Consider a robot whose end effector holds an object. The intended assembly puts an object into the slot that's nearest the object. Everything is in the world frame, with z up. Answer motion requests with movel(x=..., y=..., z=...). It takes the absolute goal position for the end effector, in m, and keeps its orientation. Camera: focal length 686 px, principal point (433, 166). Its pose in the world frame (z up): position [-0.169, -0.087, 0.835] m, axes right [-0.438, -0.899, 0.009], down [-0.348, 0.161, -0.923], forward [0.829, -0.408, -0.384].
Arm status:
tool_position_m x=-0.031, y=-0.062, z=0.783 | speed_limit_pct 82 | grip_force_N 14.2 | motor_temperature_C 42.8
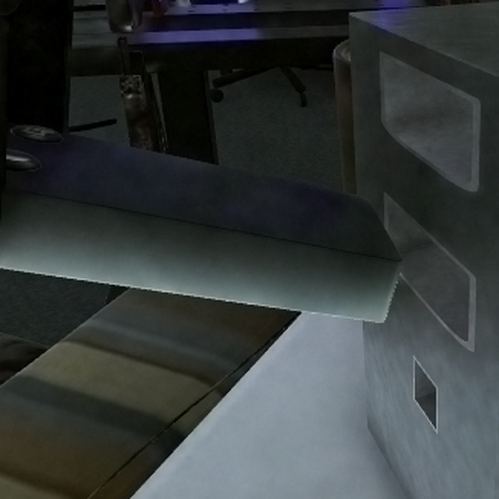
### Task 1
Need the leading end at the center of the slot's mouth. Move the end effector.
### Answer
movel(x=-0.036, y=-0.071, z=0.781)
